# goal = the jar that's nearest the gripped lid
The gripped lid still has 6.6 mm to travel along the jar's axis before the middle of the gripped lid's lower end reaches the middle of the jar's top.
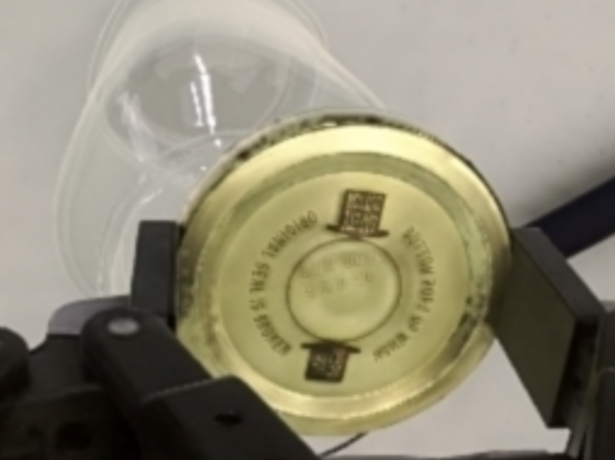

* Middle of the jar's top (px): (244, 295)
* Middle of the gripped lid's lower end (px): (337, 268)
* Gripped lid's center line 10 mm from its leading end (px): (345, 292)
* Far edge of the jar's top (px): (275, 406)
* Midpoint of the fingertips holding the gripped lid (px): (337, 256)
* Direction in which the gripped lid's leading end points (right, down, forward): [0.03, -0.36, 0.93]
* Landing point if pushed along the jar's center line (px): (331, 252)
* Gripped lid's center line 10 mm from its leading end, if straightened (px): (346, 295)
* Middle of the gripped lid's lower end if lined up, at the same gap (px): (247, 312)

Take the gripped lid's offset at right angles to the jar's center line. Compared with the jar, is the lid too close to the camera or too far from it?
Too close

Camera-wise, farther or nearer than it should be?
Nearer

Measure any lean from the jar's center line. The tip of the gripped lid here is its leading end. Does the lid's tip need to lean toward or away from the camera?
It needs to lean toward the camera.

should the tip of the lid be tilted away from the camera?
no

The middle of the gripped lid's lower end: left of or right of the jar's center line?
Right
